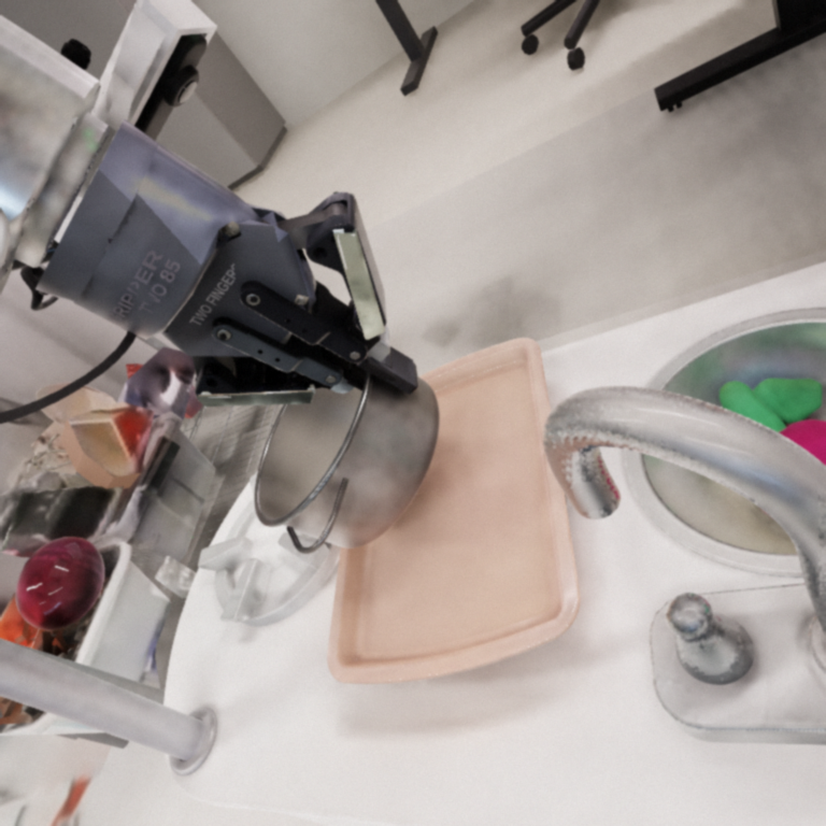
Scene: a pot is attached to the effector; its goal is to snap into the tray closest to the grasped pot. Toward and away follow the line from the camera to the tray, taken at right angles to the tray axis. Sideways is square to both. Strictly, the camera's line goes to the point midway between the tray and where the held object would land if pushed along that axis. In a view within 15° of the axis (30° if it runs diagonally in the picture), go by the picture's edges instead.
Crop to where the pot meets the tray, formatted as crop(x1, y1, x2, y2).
crop(260, 316, 770, 826)
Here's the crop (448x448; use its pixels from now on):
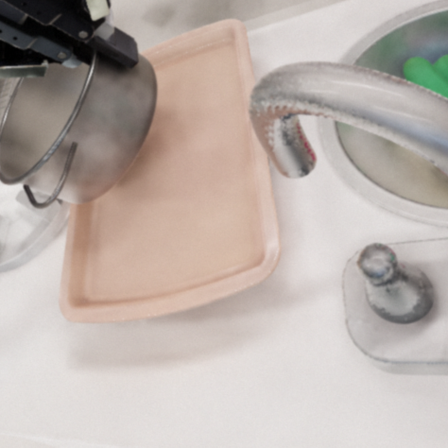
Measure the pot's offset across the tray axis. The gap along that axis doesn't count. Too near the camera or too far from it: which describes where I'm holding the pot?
Too far from it.
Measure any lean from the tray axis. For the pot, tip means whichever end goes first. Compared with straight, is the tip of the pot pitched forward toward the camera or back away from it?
The tip is pitched forward toward the camera.
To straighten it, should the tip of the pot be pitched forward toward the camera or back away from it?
The tip should be pitched back away from the camera.
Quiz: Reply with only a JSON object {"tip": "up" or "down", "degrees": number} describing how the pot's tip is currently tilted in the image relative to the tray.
{"tip": "up", "degrees": 14.4}
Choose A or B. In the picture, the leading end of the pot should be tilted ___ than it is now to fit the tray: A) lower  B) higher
A
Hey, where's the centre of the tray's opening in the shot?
[158, 152]
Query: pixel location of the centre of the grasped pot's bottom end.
[108, 128]
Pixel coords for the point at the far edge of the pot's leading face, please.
[86, 103]
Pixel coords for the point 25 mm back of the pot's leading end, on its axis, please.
[79, 114]
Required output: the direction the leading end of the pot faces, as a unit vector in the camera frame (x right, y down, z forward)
[0.77, 0.44, 0.47]
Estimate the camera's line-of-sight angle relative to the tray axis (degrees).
46.1
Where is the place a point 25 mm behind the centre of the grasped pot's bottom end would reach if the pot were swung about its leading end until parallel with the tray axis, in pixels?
[87, 109]
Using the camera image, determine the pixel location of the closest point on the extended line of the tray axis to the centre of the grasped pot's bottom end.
[138, 132]
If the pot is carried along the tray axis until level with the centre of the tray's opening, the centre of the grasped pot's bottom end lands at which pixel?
[127, 147]
